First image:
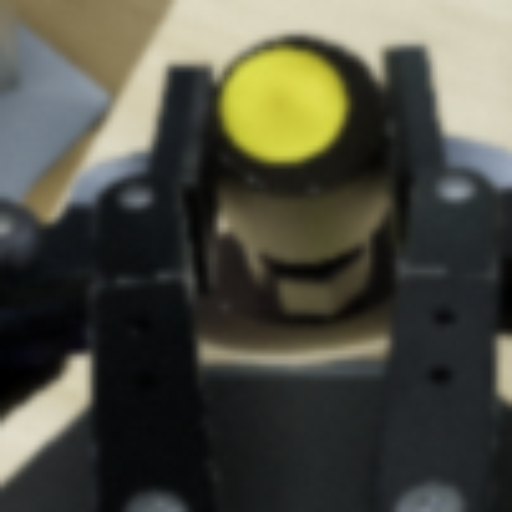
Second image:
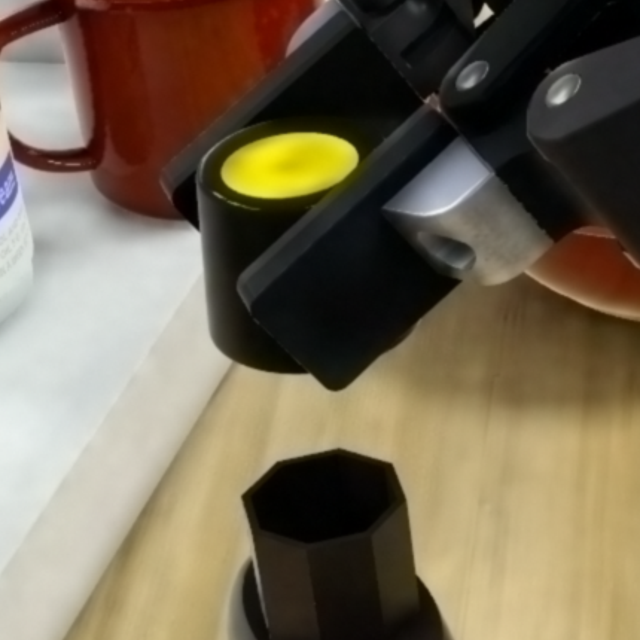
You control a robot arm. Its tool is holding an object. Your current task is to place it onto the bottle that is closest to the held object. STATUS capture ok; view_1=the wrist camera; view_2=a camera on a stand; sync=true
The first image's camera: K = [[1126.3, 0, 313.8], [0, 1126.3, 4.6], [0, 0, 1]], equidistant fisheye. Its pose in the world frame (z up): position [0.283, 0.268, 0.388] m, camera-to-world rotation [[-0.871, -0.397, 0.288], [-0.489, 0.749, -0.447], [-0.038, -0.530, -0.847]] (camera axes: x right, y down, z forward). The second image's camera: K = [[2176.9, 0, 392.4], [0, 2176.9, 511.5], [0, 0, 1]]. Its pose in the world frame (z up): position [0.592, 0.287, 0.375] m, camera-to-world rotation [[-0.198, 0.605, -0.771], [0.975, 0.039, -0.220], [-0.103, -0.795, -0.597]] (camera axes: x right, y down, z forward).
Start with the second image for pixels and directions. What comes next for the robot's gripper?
Shift the object 3 mm left and 1 mm toward the camera. Then guide it straight on.
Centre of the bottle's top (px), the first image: (307, 225)
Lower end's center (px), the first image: (302, 177)
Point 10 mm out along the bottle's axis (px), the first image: (305, 207)
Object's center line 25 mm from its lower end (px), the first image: (296, 114)
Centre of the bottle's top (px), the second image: (323, 497)
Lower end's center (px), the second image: (316, 316)
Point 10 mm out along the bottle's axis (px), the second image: (315, 445)
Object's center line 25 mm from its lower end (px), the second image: (295, 165)
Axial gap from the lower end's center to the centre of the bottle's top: 32 mm
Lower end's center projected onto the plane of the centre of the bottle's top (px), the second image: (341, 490)
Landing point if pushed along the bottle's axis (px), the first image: (310, 239)
